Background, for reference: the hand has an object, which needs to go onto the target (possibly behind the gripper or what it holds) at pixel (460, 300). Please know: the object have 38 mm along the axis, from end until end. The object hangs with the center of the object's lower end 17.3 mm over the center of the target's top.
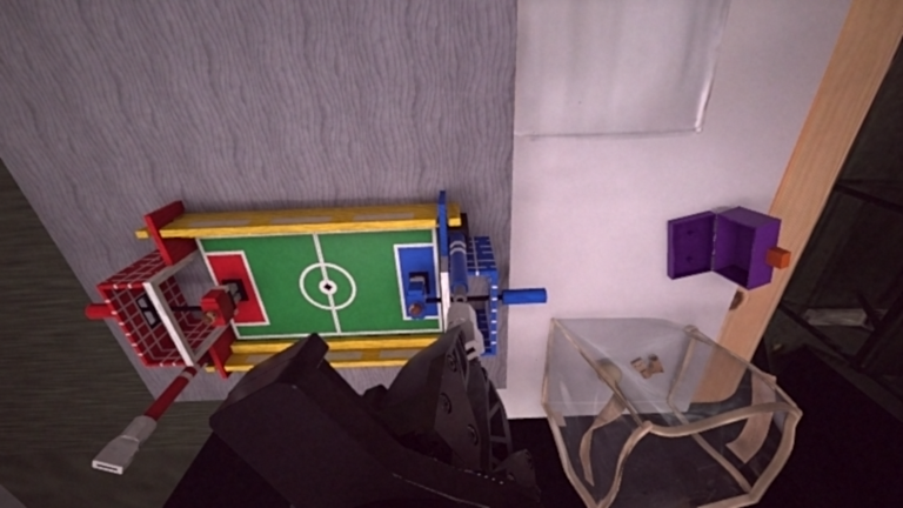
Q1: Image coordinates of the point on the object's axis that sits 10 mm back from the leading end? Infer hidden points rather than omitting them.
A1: (461, 323)
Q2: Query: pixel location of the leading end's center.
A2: (460, 314)
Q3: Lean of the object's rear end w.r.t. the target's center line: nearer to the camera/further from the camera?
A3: nearer
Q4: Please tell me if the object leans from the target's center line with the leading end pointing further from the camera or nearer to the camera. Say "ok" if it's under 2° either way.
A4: further
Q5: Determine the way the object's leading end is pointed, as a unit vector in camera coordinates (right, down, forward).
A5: [0.00, -0.36, 0.93]
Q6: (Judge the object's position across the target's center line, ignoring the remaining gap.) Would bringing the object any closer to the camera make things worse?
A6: Yes
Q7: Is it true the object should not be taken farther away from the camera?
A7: No
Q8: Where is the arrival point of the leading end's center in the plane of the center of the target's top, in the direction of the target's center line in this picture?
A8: (459, 297)
